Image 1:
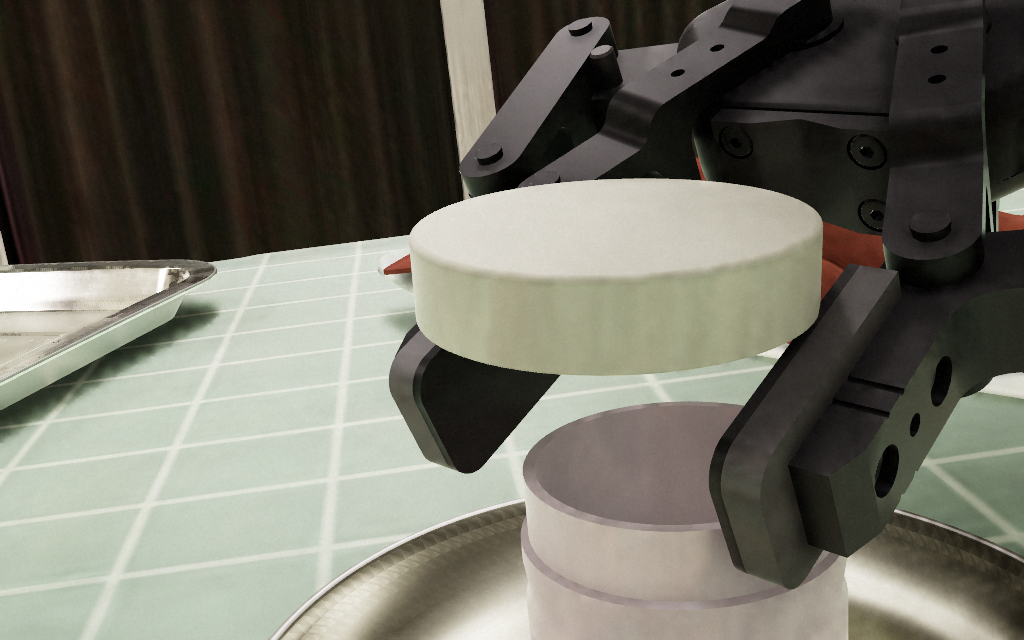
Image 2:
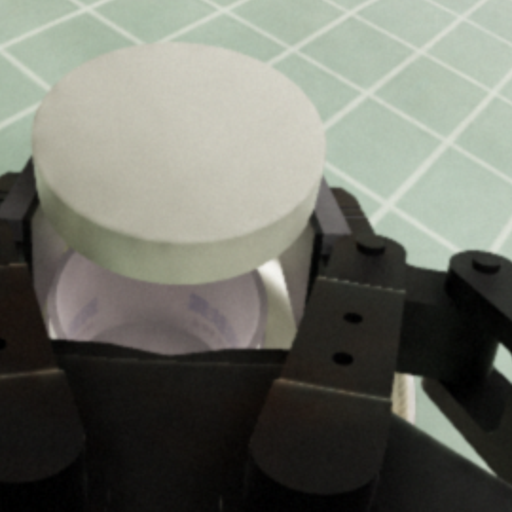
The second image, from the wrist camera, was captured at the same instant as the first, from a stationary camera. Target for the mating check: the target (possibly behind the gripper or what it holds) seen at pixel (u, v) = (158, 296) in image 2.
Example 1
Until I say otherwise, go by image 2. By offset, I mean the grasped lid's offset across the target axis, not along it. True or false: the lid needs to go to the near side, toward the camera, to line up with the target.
True
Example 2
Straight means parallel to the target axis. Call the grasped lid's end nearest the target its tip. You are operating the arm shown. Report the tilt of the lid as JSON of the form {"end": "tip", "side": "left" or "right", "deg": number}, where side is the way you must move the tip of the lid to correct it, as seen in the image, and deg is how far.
{"end": "tip", "side": "left", "deg": 3}
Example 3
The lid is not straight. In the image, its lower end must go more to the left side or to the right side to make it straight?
left
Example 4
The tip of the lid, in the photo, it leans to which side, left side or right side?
right
